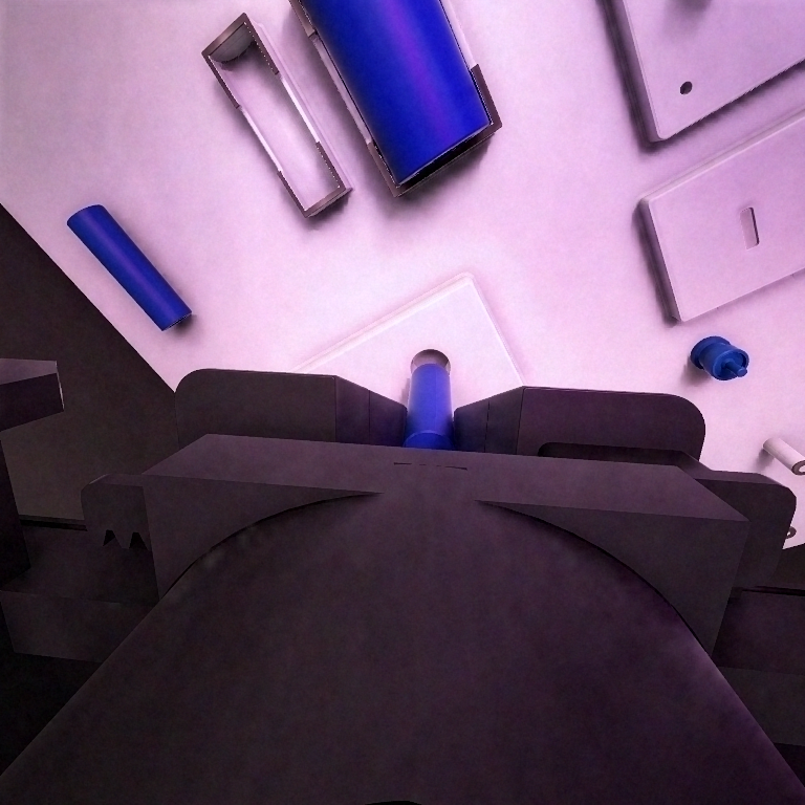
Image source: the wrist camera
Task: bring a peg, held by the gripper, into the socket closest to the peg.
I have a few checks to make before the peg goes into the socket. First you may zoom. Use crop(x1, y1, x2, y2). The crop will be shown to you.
crop(360, 360, 500, 500)
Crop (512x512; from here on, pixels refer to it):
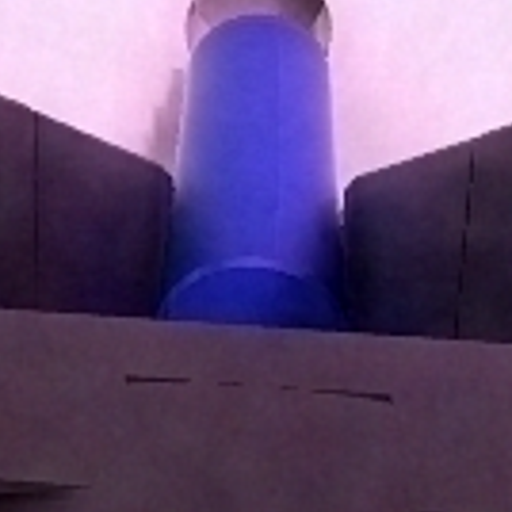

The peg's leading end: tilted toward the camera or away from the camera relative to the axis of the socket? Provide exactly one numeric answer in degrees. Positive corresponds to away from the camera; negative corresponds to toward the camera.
-1

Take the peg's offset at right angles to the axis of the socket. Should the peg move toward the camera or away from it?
toward

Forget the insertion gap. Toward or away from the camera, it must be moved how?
Toward the camera

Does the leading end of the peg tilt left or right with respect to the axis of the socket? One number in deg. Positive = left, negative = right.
0

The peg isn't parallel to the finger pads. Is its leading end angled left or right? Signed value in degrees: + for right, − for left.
-1

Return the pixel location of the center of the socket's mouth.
(258, 31)

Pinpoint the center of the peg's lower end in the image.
(258, 77)

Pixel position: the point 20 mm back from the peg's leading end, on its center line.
(255, 166)

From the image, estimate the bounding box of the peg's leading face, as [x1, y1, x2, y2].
[187, 12, 329, 139]

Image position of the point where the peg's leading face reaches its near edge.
(260, 11)

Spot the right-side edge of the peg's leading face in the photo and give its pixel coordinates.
(330, 79)

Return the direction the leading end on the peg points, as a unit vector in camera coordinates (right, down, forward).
[0.07, -0.49, 0.87]

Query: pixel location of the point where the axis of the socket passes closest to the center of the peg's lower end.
(257, 61)

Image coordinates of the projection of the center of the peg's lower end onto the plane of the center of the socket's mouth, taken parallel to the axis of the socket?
(259, 47)
